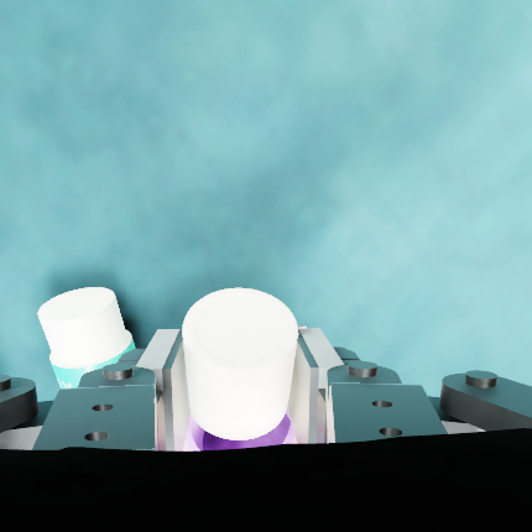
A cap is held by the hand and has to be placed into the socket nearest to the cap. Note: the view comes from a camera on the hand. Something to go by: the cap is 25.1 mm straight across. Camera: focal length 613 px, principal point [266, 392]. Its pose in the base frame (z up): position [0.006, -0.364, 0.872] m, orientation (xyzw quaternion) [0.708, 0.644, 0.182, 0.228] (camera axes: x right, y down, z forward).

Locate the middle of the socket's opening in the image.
[240, 418]
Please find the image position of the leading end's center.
[237, 398]
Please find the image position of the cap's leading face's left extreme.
[188, 409]
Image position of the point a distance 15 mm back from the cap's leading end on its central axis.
[239, 359]
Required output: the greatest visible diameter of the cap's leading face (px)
101
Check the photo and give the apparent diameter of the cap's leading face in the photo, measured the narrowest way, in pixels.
81
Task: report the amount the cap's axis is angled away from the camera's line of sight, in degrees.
36
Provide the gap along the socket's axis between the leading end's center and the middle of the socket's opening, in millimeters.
4.1
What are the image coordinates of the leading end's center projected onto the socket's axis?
[237, 412]
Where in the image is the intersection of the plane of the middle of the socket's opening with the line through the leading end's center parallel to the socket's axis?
[240, 404]
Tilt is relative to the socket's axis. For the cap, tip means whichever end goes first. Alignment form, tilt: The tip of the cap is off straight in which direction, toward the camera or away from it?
The tip is off straight by 8° toward the camera.
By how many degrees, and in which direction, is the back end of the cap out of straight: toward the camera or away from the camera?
8°, away from the camera
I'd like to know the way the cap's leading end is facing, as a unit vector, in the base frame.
[0.93, -0.17, -0.32]
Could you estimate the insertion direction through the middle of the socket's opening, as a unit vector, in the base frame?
[0.86, 0.00, -0.52]
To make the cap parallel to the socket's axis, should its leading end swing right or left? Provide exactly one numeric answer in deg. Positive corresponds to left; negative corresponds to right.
-13
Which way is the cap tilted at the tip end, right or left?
Left
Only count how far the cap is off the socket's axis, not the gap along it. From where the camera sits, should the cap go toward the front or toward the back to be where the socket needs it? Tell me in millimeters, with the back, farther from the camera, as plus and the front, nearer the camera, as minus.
-3.6 mm
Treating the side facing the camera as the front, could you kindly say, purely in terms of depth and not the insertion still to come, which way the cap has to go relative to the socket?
Toward the front
